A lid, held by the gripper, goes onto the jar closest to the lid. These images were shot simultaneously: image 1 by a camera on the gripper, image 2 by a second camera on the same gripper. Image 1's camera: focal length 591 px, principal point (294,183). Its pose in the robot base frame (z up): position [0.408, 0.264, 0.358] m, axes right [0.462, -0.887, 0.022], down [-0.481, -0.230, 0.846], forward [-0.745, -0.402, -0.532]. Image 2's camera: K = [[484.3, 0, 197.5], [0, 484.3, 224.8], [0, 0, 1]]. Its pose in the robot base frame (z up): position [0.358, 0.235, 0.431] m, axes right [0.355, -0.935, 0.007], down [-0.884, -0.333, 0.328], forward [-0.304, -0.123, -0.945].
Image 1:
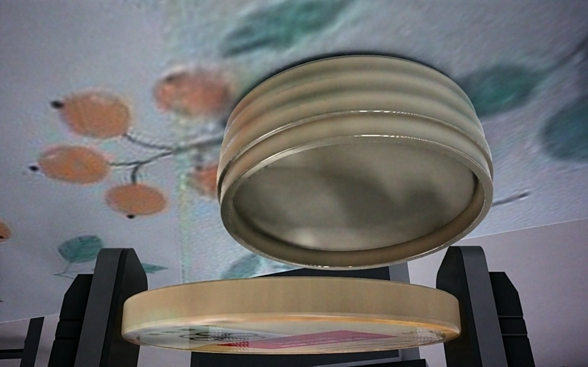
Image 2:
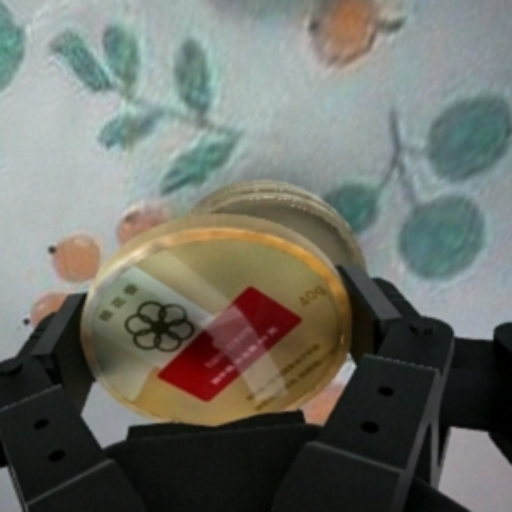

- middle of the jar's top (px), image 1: (355,216)
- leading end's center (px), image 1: (291,308)
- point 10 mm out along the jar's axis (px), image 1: (358,249)
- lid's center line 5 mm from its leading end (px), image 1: (291,330)
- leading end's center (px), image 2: (216,326)
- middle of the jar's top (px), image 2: (265,296)
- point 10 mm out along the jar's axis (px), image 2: (269,311)
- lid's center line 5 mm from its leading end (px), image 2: (216,338)
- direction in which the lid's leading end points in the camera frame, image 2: [-0.02, -0.51, 0.86]
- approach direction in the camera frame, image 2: [-0.01, -0.33, 0.94]
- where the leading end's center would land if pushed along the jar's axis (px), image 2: (212,283)
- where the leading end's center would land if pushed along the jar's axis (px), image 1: (289,203)
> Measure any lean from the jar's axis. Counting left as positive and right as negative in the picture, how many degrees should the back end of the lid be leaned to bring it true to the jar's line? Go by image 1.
-1.5°
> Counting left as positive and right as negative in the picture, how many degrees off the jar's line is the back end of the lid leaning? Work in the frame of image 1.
1.5°
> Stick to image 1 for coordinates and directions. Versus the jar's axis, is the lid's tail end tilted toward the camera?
no
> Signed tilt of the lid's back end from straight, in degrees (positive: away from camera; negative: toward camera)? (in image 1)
+11.6°
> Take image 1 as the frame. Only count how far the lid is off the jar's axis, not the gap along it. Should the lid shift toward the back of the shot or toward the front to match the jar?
Toward the back
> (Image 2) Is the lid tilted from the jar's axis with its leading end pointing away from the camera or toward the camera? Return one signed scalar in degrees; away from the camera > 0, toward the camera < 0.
-11.6
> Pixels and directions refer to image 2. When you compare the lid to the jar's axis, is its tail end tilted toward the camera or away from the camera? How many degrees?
away, 11.6°
